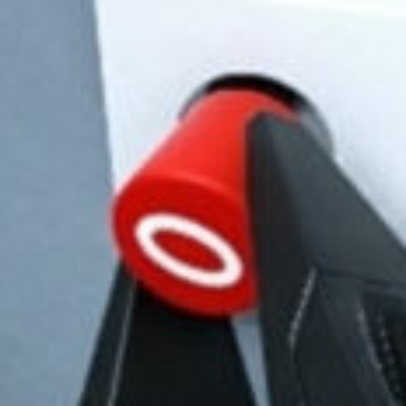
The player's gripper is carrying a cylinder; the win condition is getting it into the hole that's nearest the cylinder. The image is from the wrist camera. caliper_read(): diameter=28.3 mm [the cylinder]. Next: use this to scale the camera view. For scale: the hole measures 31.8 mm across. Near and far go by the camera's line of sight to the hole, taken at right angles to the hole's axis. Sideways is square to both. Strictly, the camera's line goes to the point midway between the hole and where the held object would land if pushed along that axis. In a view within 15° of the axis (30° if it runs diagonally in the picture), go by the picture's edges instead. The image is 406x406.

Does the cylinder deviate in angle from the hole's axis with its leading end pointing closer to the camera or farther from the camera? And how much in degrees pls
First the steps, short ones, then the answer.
Leading end at (250, 155)
20 mm back along its center line: (209, 218)
If it were straight, that would be at (215, 215)
The difference has a component of 6.3 px farther from the camera
At about 4.65 px/mm, that's 6.3 / 4.65 = 1.4 mm
Its tail end leans asin(1.4 / 20) = 4° that way, so its leading end points closer to the camera
=> Closer, 4 degrees
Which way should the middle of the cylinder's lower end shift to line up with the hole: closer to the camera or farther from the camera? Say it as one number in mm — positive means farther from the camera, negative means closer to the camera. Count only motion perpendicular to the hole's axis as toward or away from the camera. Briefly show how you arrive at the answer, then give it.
Leading end at (250, 155), hole at (253, 148)
Gap along the axis ≈ 3.0 mm
Pushed straight in, it lands at (254, 147)
Its miss has a component of 1.6 px closer to the camera
Scale that way ≈ 4.31 px/mm
Offset = 1.6 / 4.31 = 0.4 mm
=> +0.4
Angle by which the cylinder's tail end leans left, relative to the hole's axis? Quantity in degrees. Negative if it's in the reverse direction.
+2
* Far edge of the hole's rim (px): (220, 203)
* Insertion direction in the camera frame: [0.29, -0.47, 0.83]
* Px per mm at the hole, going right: 5.2
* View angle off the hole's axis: 34 degrees
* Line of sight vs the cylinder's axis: 38 degrees
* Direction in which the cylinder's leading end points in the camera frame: [0.35, -0.50, 0.79]
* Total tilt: 4 degrees
